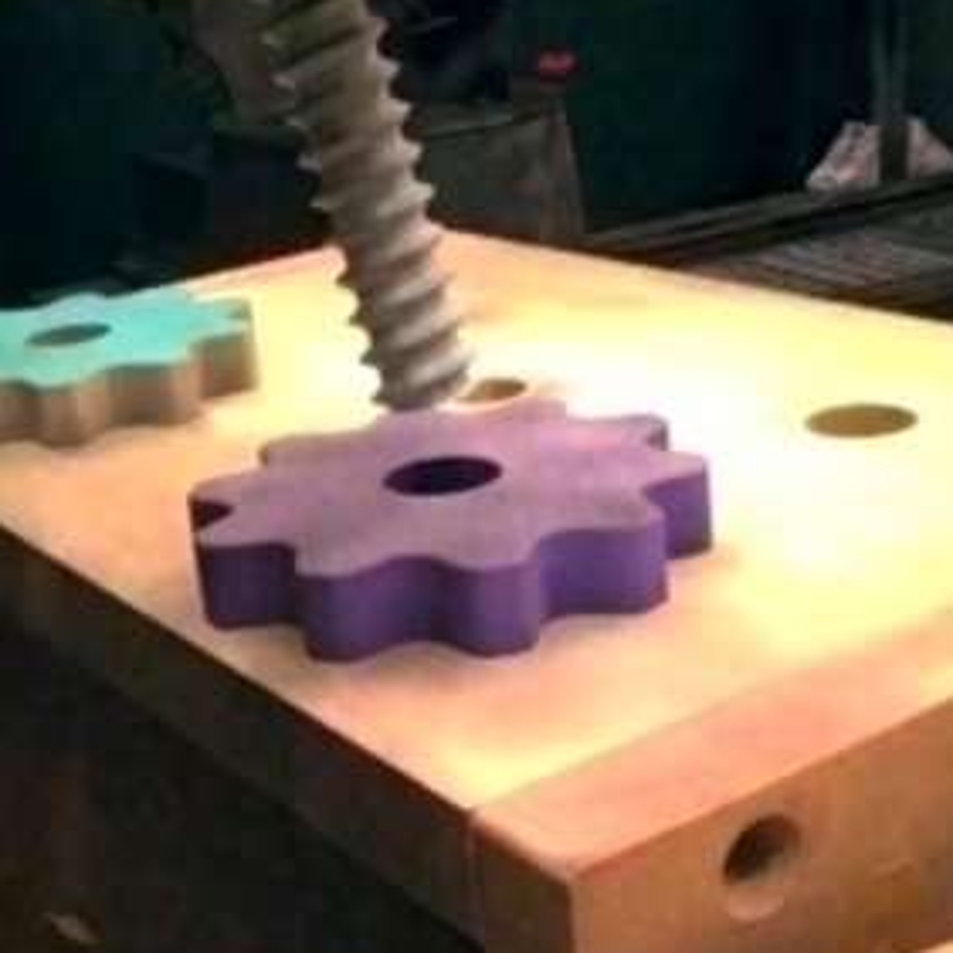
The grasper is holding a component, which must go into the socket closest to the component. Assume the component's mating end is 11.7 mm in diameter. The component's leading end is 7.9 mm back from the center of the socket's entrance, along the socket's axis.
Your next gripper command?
Tilt the component's tail end 10 degrees right and 7 degrees towards the camera, pivoting on its leading end. Move the component 0.6 mm right. Then push it straight in.
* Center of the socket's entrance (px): [442, 474]
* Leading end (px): [428, 401]
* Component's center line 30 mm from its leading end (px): [341, 102]
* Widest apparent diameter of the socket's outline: 119 px
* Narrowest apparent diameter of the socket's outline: 37 px
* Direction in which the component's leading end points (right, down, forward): [0.28, 0.93, 0.24]
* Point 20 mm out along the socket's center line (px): [421, 280]
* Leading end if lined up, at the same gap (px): [434, 399]
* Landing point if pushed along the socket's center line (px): [436, 476]
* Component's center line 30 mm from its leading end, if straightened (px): [395, 94]
